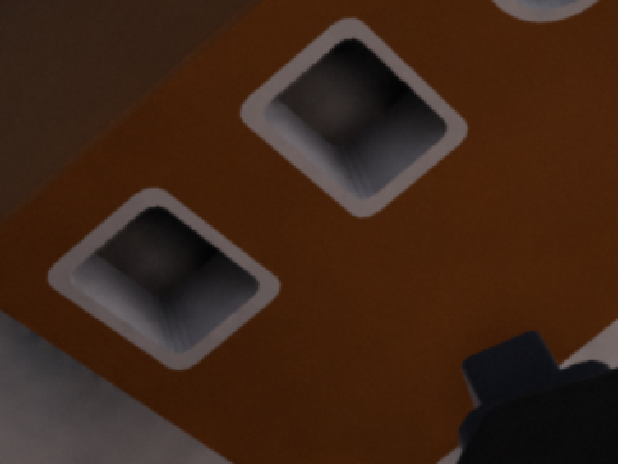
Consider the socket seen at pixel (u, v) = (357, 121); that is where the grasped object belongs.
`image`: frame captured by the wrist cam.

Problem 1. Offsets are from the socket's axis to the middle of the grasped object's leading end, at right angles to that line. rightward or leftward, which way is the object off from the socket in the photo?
rightward
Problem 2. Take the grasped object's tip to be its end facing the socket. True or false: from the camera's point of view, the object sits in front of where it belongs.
False
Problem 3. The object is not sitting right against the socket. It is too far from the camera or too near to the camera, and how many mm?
Too far from the camera, by 9.6 mm.
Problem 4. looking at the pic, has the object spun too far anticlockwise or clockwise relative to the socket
clockwise
